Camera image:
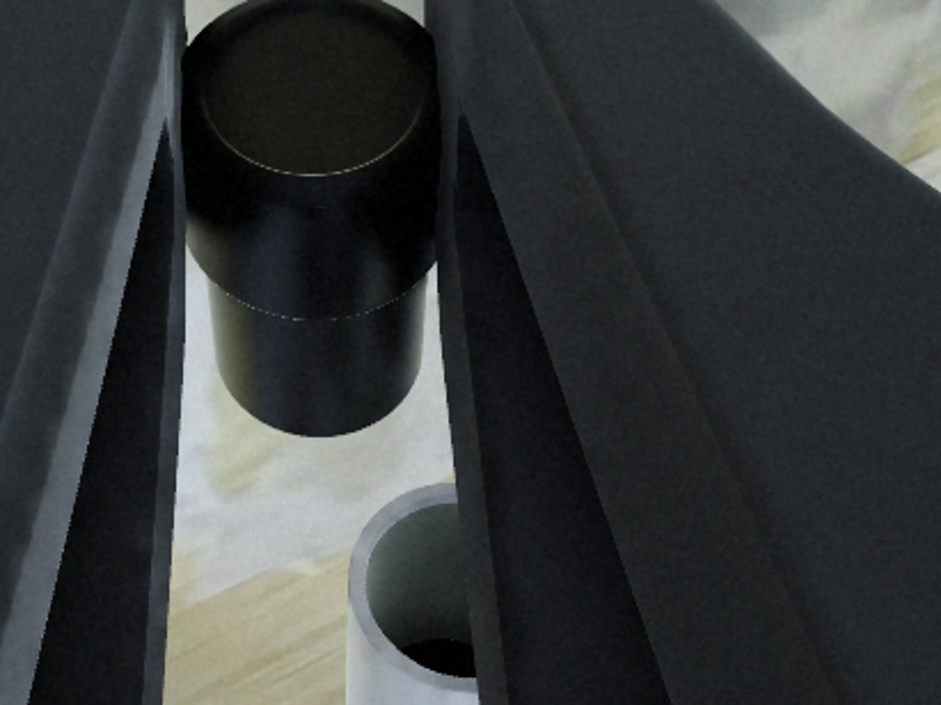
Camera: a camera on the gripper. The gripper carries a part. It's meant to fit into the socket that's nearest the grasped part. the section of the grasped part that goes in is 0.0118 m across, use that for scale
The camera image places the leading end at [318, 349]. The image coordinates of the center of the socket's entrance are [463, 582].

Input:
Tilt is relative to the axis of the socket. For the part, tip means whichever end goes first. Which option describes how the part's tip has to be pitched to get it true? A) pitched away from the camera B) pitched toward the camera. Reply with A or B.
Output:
B

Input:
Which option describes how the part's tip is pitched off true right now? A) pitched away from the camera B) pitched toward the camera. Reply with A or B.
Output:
A

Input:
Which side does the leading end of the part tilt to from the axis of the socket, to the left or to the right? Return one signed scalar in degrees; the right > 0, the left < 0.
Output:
0

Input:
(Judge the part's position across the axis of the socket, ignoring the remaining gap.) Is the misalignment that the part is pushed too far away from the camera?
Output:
Yes

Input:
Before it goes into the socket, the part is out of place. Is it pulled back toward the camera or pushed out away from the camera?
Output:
Pushed out
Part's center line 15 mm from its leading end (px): [314, 195]
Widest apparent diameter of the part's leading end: 208 px
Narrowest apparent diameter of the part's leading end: 180 px
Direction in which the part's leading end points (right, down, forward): [0.08, 0.65, 0.76]
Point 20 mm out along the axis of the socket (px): [484, 398]
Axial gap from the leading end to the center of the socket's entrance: 16.9 mm
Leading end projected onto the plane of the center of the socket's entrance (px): [318, 503]
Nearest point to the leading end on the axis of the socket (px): [481, 430]
